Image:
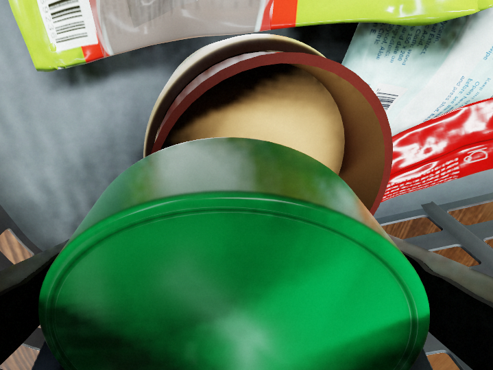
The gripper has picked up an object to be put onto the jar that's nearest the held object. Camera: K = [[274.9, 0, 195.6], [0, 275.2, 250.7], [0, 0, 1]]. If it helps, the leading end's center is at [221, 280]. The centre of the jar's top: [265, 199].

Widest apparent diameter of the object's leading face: 287 px
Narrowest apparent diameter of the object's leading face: 220 px
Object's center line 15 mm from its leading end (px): [221, 332]
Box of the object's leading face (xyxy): [84, 137, 371, 357]
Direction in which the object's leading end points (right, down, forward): [0.07, -0.60, 0.79]
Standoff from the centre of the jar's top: 12.8 mm
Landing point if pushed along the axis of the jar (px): [216, 249]
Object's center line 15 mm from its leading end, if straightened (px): [229, 331]
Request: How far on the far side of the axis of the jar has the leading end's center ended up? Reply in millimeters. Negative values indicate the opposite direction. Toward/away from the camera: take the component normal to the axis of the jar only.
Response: 10.2
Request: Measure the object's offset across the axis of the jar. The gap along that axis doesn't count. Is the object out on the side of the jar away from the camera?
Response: Yes
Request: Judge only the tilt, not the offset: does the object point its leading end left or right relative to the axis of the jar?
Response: Right
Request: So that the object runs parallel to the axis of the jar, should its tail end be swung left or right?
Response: Right
